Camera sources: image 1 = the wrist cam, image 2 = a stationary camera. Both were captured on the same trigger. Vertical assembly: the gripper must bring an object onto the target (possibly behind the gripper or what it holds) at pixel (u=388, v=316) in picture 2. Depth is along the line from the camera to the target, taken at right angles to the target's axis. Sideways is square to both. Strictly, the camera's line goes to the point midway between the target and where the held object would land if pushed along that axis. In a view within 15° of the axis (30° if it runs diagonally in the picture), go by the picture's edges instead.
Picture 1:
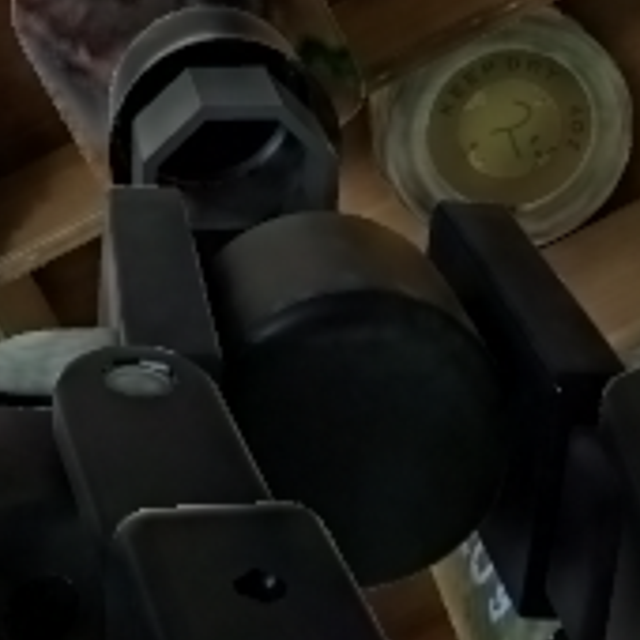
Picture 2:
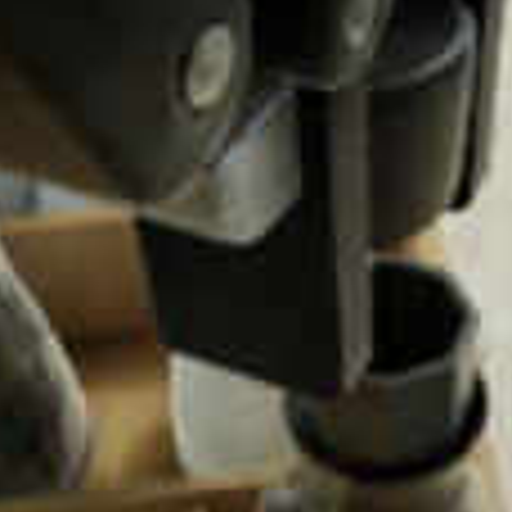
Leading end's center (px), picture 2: x=330, y=172
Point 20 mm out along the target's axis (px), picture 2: x=393, y=183
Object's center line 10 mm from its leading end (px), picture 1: x=336, y=400
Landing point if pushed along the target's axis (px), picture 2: x=332, y=326
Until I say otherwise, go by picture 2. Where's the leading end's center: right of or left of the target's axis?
Left
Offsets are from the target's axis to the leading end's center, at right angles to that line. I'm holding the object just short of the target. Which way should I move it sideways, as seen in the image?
Right.
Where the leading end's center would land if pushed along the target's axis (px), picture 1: x=277, y=249
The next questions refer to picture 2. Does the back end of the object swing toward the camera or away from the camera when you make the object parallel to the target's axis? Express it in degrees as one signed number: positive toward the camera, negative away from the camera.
0
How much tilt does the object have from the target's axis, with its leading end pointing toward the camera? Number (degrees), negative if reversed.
0
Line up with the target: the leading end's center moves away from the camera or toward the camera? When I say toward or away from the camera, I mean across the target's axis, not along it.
Away
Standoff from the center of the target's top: 23 mm
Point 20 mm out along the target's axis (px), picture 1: x=268, y=279
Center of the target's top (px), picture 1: x=240, y=200
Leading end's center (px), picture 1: x=315, y=346
